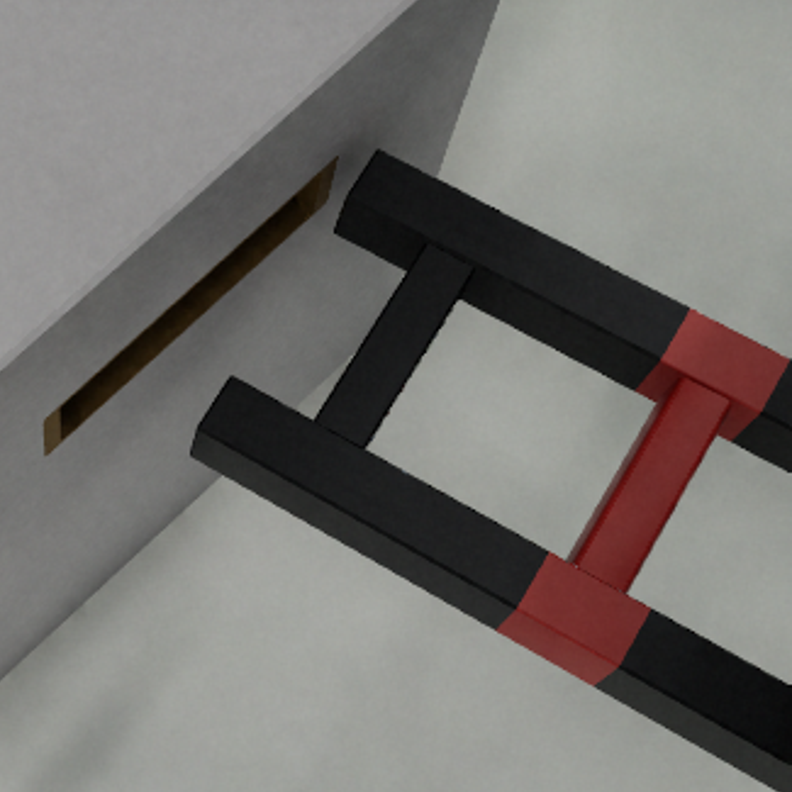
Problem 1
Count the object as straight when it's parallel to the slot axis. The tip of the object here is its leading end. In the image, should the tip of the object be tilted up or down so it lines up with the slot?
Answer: up

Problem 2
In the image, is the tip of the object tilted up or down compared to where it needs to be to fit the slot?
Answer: down

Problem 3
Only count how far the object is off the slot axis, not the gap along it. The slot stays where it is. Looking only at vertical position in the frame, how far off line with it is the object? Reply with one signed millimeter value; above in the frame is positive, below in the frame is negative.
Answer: +5.7 mm

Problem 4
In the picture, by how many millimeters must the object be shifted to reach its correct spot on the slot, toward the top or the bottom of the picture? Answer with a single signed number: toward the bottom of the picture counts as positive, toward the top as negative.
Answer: +5.7 mm

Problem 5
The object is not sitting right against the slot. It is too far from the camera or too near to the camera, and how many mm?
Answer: Too far from the camera, by 1.4 mm.

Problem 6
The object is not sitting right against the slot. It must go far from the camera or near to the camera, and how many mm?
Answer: Near to the camera, by 1.4 mm.

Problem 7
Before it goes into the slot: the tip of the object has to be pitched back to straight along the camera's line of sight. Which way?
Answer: Away from the lens

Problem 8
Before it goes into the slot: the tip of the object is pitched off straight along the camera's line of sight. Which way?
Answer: Toward the lens

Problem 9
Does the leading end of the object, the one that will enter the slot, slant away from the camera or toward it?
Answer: toward
